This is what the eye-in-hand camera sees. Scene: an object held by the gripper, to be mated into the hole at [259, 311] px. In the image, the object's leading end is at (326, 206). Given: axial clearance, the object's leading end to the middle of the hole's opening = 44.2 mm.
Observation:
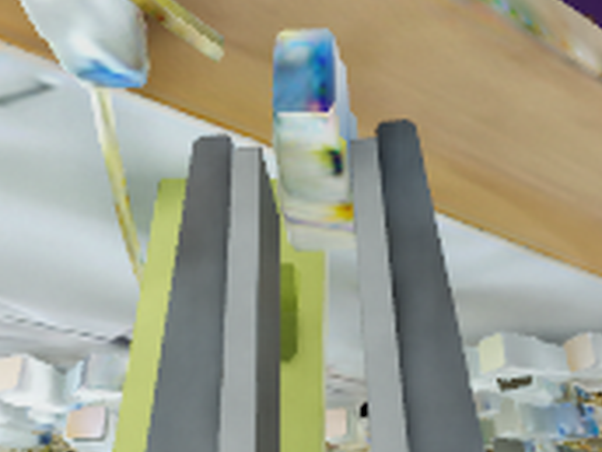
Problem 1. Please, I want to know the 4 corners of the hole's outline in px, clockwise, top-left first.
(224, 263), (300, 264), (296, 363), (213, 362)
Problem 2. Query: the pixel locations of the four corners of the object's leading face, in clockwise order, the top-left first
(292, 165), (360, 163), (363, 251), (289, 253)
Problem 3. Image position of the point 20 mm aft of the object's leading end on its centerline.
(313, 125)
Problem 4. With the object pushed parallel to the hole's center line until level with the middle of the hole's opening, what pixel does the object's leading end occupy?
(329, 326)
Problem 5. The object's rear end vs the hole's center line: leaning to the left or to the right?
left
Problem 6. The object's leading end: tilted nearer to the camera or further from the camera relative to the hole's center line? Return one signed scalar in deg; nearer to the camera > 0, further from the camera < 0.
0
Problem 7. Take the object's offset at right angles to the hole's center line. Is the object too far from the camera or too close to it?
Too close to the camera, by 4.4 mm.
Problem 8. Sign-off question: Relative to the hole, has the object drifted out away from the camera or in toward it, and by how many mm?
In toward the camera, 4.4 mm
